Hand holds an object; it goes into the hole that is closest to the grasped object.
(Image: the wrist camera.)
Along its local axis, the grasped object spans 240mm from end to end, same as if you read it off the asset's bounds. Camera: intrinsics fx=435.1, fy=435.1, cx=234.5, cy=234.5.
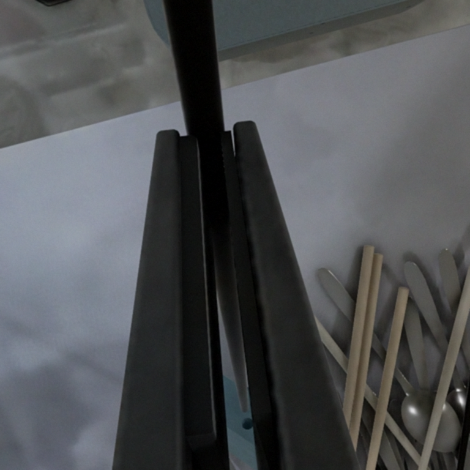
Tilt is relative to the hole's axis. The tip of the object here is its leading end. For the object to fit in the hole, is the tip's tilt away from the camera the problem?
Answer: Yes

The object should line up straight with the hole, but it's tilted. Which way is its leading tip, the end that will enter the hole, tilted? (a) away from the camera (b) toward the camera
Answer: a

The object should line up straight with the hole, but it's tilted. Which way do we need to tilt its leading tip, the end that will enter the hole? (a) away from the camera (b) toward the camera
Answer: b
